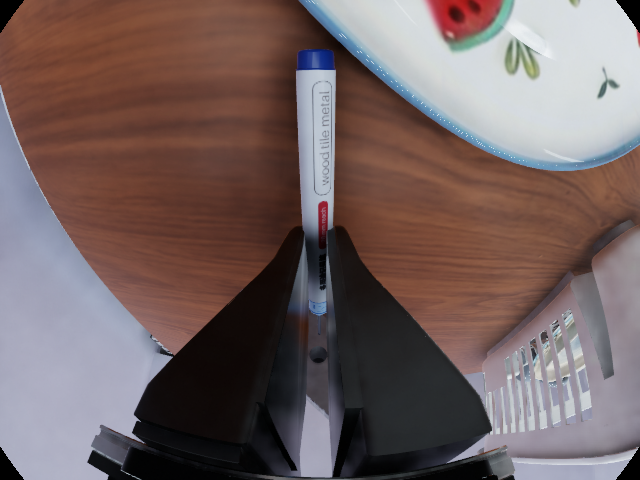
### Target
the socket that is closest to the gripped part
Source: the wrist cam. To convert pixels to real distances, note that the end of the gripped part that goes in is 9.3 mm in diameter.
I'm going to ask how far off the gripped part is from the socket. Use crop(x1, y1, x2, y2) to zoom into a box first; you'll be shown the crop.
crop(260, 280, 360, 380)
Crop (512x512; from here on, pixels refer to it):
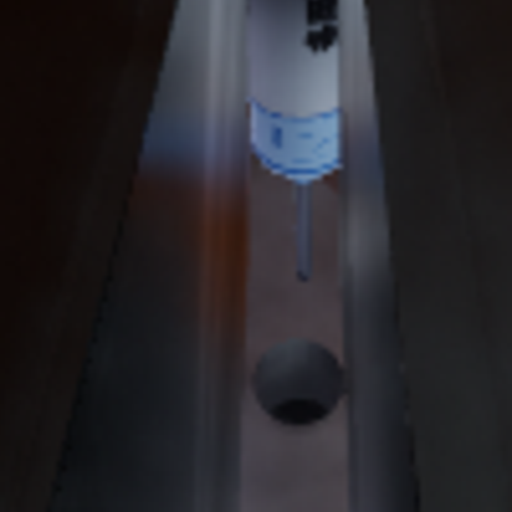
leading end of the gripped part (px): x=304, y=278
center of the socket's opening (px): x=298, y=381
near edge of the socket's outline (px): x=299, y=425
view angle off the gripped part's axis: 33 degrees
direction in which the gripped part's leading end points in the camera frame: [0.01, 0.80, 0.59]
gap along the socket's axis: 26.5 mm
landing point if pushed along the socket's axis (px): x=305, y=352
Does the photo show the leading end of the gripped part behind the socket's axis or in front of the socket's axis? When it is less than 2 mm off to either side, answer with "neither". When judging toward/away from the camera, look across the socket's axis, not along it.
behind
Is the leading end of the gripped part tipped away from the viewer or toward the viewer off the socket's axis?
toward
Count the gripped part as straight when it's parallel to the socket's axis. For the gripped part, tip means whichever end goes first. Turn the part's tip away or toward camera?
away
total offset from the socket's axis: 3.9 mm
